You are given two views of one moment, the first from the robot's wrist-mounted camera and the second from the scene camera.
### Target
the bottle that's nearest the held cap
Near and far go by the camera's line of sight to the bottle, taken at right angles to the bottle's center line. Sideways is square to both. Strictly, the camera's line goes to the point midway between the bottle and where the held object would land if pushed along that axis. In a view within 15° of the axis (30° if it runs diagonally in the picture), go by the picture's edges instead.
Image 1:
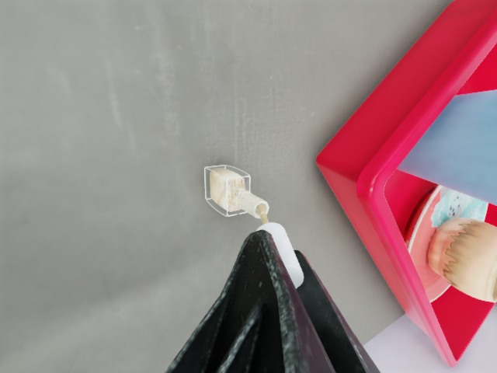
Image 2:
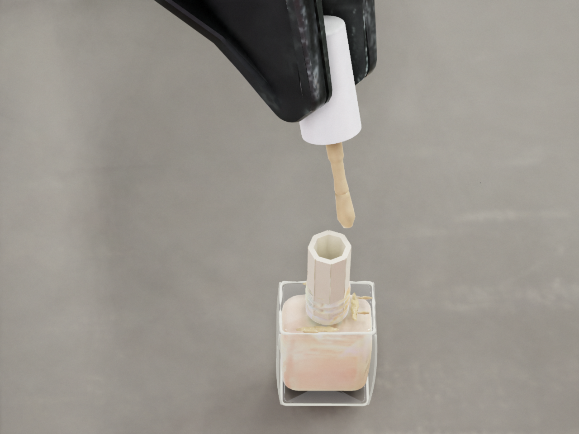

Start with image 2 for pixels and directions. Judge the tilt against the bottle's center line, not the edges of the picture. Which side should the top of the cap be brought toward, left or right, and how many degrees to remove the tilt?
Right, 11.2°
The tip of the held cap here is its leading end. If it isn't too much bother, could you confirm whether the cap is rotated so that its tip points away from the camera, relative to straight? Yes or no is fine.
No
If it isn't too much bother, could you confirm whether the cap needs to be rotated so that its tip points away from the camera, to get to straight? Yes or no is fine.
Yes
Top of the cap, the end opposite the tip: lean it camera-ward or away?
Camera-ward
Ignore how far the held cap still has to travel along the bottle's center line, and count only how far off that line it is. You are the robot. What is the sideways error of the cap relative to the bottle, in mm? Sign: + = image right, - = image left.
+4.4 mm
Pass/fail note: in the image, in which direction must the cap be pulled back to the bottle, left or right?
Left
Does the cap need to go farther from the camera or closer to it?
Closer to the camera, by 3.8 mm.
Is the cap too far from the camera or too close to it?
Too far from the camera, by 3.8 mm.
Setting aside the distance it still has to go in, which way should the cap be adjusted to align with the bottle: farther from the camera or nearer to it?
Nearer
